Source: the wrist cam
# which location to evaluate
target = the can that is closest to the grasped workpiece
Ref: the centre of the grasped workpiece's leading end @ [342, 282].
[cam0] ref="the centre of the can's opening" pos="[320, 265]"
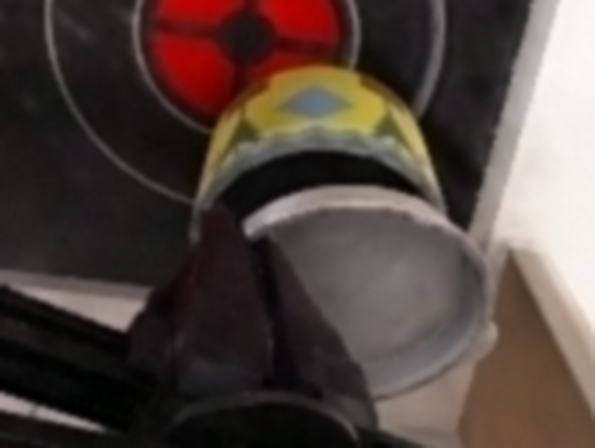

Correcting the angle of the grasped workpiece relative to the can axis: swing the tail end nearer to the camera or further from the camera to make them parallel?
nearer

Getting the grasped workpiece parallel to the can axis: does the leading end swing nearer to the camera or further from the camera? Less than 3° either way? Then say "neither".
further

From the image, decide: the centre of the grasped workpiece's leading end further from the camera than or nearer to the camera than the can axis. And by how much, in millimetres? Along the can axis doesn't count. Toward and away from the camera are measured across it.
1 mm further

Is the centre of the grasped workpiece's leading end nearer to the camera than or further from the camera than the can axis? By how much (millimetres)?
1 mm further
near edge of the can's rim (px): [313, 150]
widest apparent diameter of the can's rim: 253 px
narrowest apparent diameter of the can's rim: 214 px
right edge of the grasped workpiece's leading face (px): [470, 273]
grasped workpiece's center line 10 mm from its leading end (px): [345, 317]
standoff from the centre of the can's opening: 7 mm
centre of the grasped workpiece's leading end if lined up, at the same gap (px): [321, 281]
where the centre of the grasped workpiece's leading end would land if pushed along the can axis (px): [340, 266]
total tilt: 13°
